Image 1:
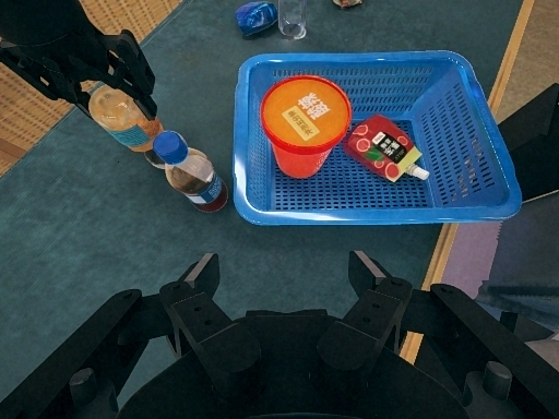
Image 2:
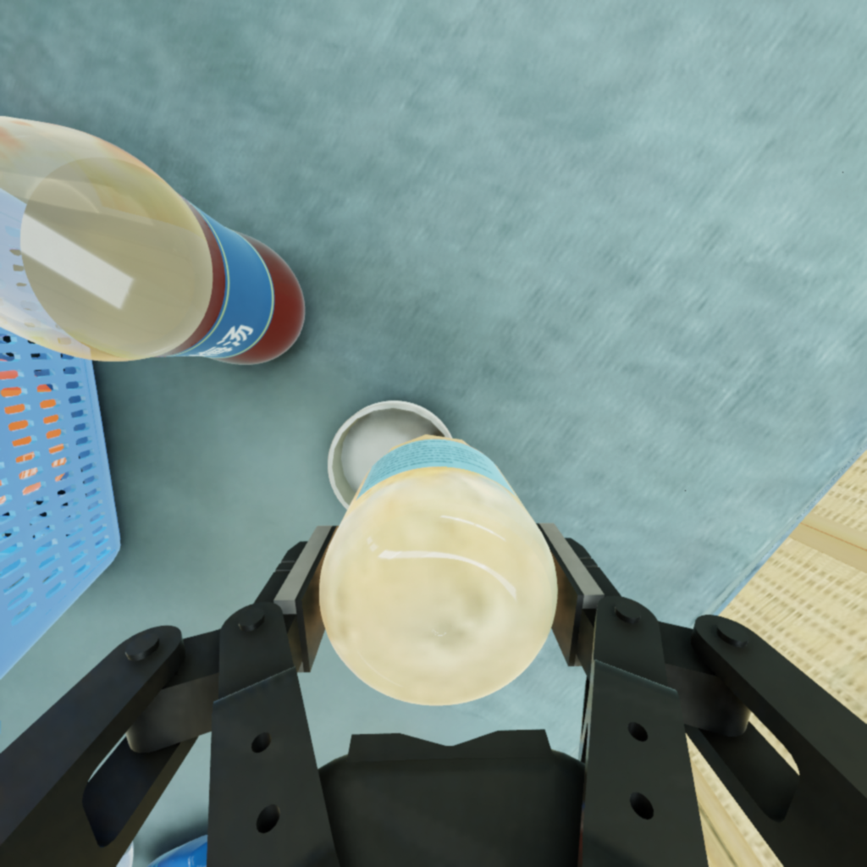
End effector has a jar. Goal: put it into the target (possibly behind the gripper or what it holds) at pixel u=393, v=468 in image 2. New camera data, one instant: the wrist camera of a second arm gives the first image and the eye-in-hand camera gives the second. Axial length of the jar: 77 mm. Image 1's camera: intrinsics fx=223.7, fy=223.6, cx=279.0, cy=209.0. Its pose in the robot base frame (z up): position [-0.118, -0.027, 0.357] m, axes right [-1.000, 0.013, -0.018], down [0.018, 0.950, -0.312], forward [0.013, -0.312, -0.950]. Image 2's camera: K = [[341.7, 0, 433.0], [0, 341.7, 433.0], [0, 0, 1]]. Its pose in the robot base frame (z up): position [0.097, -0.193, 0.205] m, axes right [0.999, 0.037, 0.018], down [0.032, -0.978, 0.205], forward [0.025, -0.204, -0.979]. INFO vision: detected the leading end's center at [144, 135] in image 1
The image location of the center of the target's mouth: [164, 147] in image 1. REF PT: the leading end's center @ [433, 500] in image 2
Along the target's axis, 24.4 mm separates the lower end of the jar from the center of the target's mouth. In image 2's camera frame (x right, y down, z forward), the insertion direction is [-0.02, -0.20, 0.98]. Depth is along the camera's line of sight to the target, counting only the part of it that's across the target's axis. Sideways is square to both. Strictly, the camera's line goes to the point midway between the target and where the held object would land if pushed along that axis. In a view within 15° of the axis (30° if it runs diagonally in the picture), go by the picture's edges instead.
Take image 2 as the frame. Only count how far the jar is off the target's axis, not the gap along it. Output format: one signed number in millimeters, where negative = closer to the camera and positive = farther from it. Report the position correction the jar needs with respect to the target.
-5
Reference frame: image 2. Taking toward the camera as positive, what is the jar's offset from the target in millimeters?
-5 mm
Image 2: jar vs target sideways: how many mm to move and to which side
22 mm, left
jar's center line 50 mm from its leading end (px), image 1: [123, 112]
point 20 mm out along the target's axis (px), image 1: [158, 140]
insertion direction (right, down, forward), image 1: [0.02, 0.31, 0.95]
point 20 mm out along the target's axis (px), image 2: [389, 481]
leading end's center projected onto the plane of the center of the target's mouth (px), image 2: [432, 482]
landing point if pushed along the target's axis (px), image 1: [152, 144]
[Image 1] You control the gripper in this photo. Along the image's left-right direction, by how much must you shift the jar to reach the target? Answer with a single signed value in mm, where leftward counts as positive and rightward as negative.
-11 mm
